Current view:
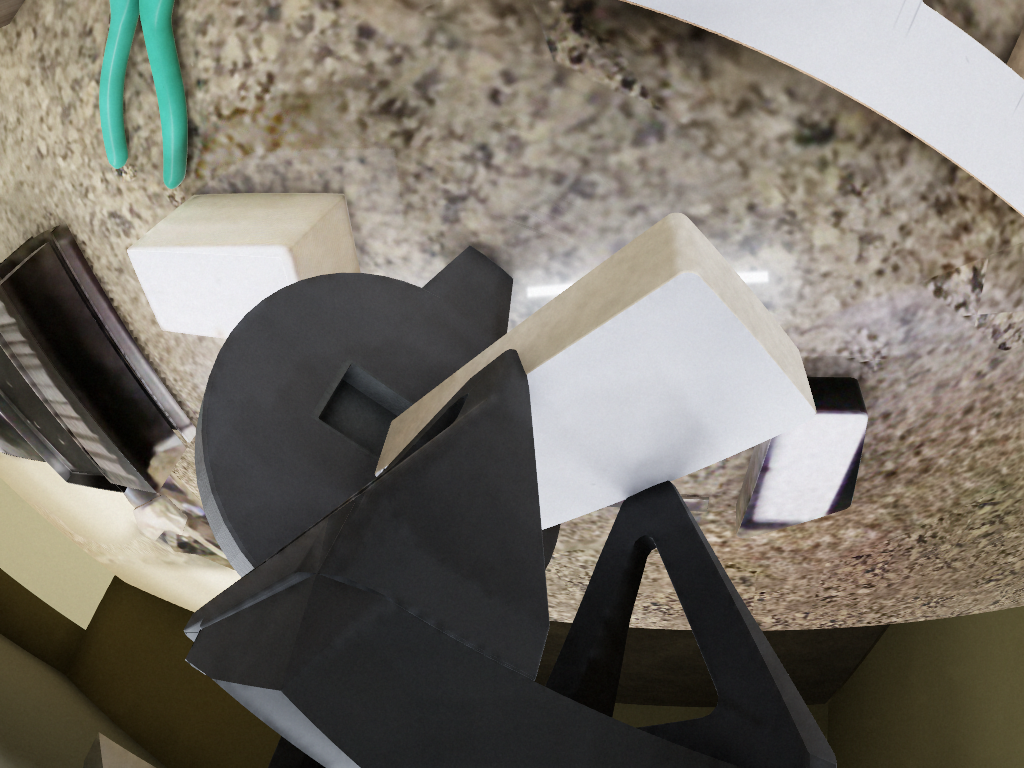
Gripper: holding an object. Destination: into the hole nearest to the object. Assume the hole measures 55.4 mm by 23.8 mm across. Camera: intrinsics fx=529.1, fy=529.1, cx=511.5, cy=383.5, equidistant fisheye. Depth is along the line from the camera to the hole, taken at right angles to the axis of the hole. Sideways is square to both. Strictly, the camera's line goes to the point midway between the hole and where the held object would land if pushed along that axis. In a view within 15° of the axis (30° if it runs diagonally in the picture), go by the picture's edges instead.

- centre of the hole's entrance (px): (409, 438)
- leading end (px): (449, 485)
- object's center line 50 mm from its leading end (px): (568, 423)
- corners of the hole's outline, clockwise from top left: (351, 362), (488, 454), (469, 512), (317, 418)
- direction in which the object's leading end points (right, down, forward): [-0.65, 0.42, 0.63]
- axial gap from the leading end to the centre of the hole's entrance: 0.0058 m
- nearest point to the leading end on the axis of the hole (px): (417, 431)
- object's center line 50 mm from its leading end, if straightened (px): (558, 419)
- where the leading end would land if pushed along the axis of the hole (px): (439, 491)
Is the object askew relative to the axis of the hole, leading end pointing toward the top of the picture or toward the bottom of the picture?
up
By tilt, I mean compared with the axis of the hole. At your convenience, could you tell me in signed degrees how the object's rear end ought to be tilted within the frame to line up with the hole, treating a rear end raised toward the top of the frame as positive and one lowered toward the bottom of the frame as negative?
+3°
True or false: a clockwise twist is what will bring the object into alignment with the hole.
True
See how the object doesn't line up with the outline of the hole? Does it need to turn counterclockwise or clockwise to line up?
clockwise
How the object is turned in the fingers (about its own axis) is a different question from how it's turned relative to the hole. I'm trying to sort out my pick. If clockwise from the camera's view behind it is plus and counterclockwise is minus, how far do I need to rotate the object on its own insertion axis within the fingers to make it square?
11°
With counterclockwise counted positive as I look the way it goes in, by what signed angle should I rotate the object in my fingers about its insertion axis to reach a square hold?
-11°
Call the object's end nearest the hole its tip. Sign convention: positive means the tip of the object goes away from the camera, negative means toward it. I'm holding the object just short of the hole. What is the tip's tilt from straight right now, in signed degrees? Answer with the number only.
-3
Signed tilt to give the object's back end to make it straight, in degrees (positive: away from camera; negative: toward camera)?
-3°
